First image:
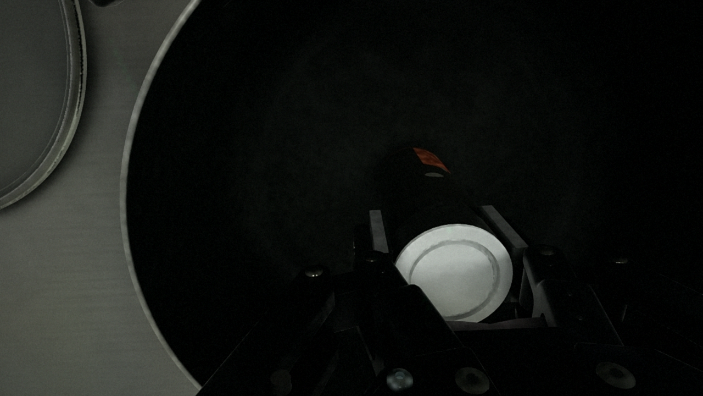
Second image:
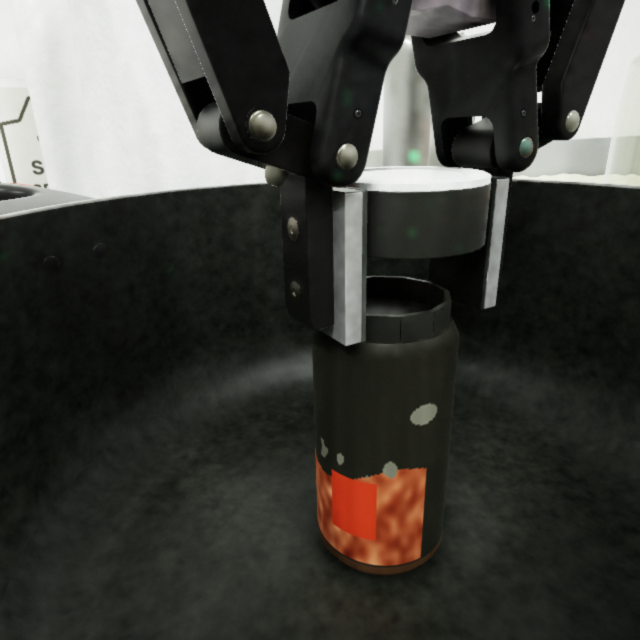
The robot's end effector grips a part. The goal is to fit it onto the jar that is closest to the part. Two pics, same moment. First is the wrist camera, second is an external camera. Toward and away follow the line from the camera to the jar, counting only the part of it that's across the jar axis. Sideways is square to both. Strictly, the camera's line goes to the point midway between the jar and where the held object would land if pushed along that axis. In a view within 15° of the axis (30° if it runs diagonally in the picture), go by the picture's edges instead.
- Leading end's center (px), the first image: [440, 256]
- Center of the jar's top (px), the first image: [441, 241]
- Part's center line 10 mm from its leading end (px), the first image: [447, 270]
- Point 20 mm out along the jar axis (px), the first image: [454, 267]
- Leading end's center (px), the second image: [402, 239]
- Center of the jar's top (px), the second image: [385, 293]
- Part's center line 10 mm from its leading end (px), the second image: [404, 200]
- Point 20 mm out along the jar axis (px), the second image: [387, 220]
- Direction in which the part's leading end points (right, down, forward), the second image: [0.02, 0.93, 0.37]
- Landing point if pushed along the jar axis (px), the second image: [400, 292]
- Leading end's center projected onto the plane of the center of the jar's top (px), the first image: [432, 238]

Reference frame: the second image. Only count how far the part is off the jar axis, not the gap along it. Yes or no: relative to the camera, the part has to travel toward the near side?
Yes

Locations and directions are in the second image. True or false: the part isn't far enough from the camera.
False

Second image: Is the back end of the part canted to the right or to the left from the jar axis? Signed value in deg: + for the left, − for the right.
0

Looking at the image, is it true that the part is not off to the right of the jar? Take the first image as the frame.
Yes

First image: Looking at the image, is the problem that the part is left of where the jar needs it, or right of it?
It's left of it.
